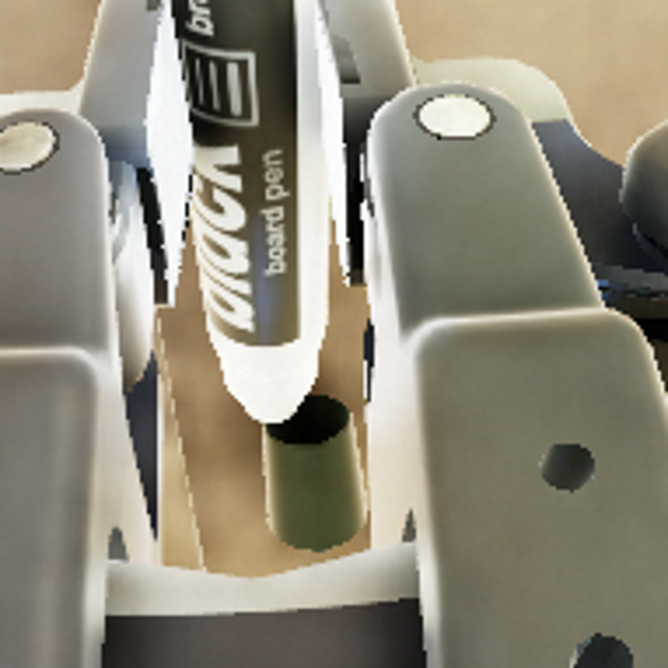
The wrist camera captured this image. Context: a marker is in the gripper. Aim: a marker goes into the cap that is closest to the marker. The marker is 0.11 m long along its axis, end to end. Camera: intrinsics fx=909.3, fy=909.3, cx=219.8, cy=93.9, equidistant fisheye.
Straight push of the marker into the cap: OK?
Not yet. Swing the marker's rear end 3° left and 25° away from the camera, pivoting on its leading end. Move the marker 5 mm right and 3 mm away from the camera. Then guide it straight in.

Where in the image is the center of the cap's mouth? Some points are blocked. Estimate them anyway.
[306, 420]

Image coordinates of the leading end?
[271, 402]

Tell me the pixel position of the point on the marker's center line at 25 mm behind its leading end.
[266, 312]

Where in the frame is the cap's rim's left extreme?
[264, 425]

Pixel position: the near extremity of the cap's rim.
[310, 445]

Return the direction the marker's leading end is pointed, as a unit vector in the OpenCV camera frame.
[0.07, 0.77, 0.63]

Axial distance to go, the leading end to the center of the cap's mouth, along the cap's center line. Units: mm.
7 mm

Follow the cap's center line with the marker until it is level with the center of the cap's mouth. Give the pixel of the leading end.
[276, 434]
